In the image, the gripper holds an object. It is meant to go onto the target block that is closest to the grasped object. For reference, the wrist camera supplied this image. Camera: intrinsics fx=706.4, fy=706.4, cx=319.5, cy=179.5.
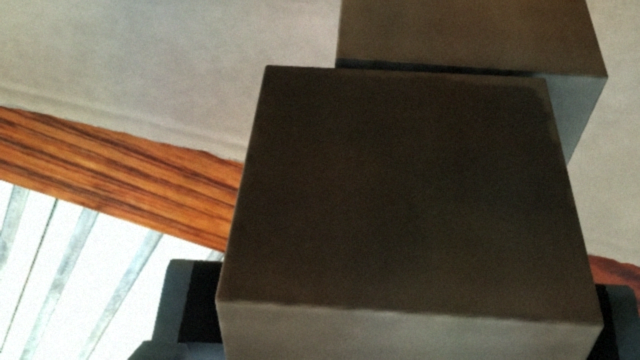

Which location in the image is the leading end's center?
x=393, y=174

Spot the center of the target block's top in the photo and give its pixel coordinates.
x=447, y=160

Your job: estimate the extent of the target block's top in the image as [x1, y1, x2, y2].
[321, 56, 611, 241]

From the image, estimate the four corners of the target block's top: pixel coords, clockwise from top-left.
x=332, y=56, x=611, y=76, x=535, y=241, x=321, y=224

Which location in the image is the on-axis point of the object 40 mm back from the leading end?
x=392, y=317

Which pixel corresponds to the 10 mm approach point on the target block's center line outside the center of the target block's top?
x=449, y=192

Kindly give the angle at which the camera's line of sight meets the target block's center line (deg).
48°

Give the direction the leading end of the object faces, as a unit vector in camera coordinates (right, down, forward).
[0.08, -0.71, 0.70]

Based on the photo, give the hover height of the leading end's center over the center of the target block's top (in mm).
7 mm

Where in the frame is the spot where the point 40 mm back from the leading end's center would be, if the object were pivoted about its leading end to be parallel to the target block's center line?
x=392, y=323

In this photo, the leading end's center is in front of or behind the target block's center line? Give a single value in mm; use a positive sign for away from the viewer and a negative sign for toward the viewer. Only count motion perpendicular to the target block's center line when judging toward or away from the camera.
-3

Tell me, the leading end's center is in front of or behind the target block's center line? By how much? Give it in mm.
In front, 3 mm

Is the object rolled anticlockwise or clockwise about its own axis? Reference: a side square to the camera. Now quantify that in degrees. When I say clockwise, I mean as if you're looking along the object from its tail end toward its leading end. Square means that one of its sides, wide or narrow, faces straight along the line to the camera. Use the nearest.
Clockwise, 4°

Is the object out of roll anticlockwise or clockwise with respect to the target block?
Anticlockwise

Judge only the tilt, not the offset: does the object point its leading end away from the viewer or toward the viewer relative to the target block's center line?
Away

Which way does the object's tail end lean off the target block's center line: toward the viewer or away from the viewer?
Toward

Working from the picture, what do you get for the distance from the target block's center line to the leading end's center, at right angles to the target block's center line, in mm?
13 mm
